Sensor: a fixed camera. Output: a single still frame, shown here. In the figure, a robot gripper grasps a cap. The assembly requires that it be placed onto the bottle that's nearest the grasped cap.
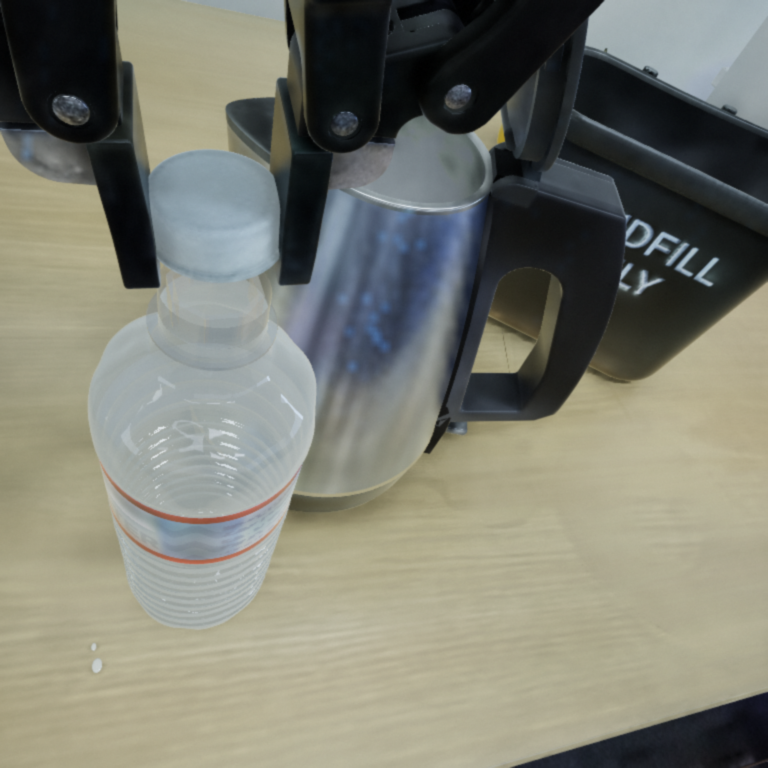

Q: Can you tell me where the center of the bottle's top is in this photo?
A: x=216, y=285

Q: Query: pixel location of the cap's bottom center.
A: x=218, y=234

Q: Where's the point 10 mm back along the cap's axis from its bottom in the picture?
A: x=216, y=196

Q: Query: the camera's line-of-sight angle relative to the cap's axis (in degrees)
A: 48°

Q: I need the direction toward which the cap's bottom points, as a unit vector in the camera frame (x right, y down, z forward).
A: [-0.20, 0.55, 0.81]

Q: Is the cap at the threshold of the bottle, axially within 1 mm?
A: No

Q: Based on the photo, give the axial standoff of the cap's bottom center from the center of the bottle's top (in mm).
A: 11.1 mm

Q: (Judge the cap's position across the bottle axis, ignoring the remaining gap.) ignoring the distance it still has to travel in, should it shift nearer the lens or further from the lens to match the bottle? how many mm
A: nearer the lens, 4.3 mm

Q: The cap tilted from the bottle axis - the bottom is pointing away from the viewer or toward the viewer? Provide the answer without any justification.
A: Away
